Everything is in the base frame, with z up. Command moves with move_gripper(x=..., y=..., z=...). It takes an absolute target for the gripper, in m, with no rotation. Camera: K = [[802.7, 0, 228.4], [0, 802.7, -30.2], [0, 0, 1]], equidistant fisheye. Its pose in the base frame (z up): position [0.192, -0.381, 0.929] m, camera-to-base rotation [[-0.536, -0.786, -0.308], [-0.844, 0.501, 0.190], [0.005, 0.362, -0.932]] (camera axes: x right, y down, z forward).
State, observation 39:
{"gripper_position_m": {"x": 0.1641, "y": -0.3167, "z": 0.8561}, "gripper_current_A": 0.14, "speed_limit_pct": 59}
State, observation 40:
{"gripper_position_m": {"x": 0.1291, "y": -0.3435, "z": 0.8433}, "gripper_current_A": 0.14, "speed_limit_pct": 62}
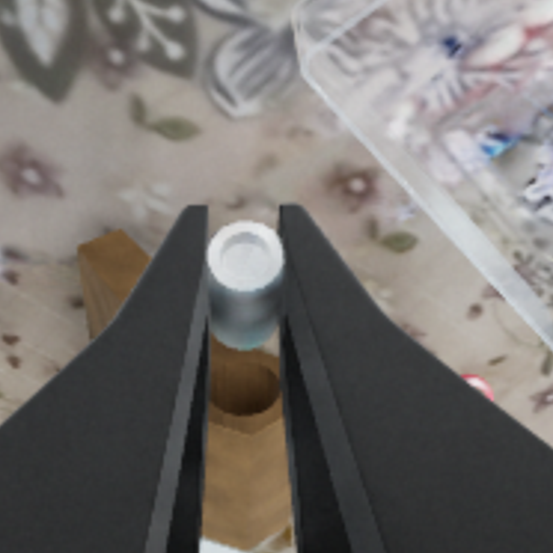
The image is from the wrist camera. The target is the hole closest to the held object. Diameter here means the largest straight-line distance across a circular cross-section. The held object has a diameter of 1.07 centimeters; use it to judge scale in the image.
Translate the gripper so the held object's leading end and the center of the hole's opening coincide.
move_gripper(x=0.1148, y=-0.3347, z=0.8436)
